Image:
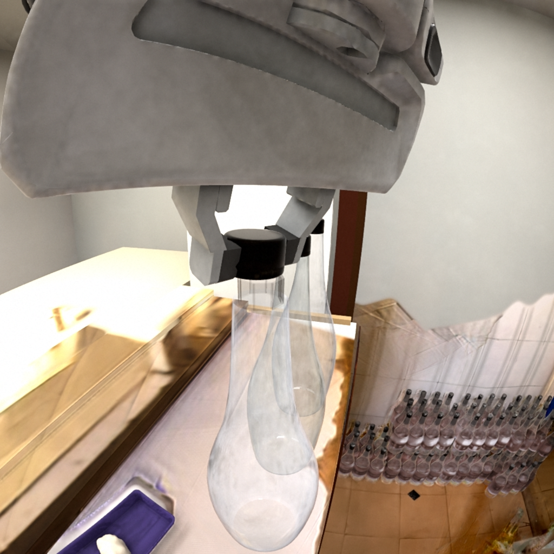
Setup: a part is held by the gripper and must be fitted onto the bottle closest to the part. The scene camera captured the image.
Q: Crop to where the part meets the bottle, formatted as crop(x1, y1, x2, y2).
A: crop(190, 210, 310, 330)
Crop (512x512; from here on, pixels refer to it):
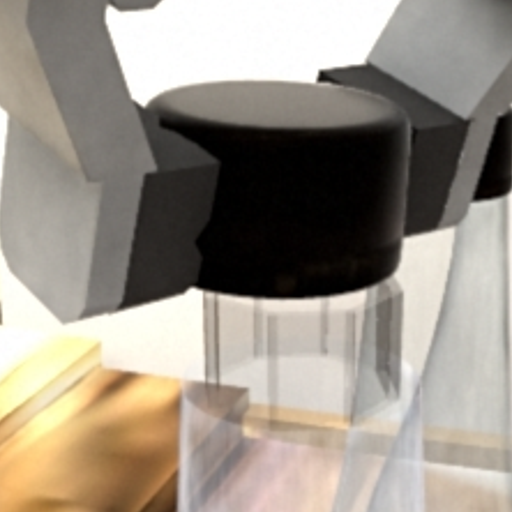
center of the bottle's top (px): [300, 281]
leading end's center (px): [270, 253]
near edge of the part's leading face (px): [268, 300]
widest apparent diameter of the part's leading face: 261 px
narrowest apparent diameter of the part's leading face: 85 px
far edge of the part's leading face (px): [271, 214]
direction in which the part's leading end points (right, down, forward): [-0.07, 0.94, 0.34]
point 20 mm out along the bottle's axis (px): [301, 115]
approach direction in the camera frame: [-0.02, 0.95, 0.32]
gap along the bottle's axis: 4.6 mm
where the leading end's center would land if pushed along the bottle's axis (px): [270, 291]

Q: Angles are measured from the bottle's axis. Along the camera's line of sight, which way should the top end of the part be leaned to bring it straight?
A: Away from the camera

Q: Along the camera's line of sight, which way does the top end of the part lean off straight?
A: Toward the camera

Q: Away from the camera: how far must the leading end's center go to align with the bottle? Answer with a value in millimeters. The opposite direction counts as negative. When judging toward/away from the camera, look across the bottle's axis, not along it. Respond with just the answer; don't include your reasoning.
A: 3.5

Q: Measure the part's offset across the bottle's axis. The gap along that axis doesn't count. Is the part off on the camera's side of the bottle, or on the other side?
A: the camera's side

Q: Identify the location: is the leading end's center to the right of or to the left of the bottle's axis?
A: left

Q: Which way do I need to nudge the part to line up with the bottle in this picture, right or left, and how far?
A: Right, 3.5 mm

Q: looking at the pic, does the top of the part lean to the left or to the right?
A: right
